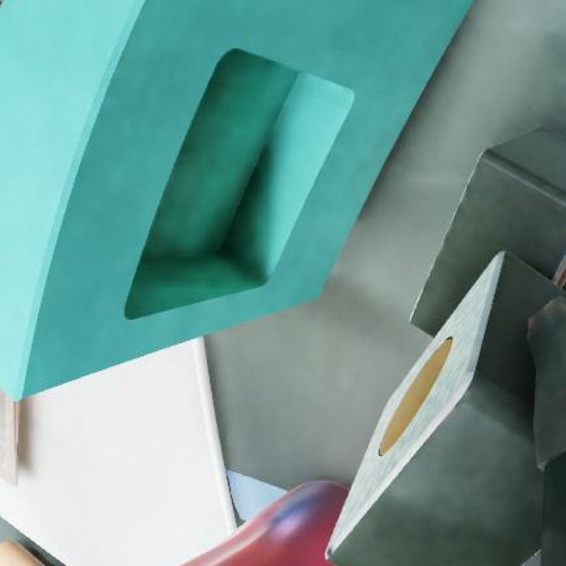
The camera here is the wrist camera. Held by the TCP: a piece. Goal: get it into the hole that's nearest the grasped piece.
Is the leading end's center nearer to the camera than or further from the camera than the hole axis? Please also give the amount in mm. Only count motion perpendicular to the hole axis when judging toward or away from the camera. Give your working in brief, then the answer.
Leading end at (410, 392), hole at (248, 190)
Gap along the axis ≈ 37.8 mm
Pushed straight in, it lands at (204, 254)
Its miss has a component of 2.7 px nearer to the camera
Scale that way ≈ 3.2 px/mm
Offset = 2.7 / 3.2 = 0.8 mm
So: 0.8 mm nearer
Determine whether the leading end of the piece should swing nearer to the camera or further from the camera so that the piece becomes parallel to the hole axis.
further
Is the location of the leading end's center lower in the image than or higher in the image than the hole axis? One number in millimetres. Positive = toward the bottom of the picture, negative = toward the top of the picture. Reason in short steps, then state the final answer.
Leading end at (410, 392), hole at (248, 190)
Gap along the axis ≈ 37.8 mm
Pushed straight in, it lands at (204, 254)
Its miss has a component of 78.7 px toward the bottom of the picture
Scale that way ≈ 6.63 px/mm
Offset = 78.7 / 6.63 = 11.9 mm
So: 11.9
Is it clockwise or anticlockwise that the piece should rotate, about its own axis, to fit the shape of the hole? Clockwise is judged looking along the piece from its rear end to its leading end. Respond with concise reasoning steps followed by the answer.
Across its leading end, its midline runs from (353, 470) to (484, 293)
Matched to the hole, that would run from (346, 485) to (487, 283)
So it's rolled about 12° anticlockwise
So: clockwise
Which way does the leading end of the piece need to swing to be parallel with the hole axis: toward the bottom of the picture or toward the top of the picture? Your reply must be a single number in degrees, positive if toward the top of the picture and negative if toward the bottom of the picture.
-1
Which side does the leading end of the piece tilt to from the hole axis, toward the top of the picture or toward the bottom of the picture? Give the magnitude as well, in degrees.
1 degree up
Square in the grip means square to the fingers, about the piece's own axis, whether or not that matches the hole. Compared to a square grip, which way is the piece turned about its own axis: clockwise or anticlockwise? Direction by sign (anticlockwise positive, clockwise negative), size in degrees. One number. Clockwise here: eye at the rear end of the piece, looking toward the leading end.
-1
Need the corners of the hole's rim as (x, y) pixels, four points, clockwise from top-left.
(226, 44), (359, 91), (267, 285), (118, 323)
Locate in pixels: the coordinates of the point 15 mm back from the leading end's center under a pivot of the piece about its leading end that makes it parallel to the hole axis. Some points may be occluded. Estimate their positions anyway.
(504, 450)
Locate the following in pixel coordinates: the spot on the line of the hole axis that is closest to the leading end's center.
(457, 318)
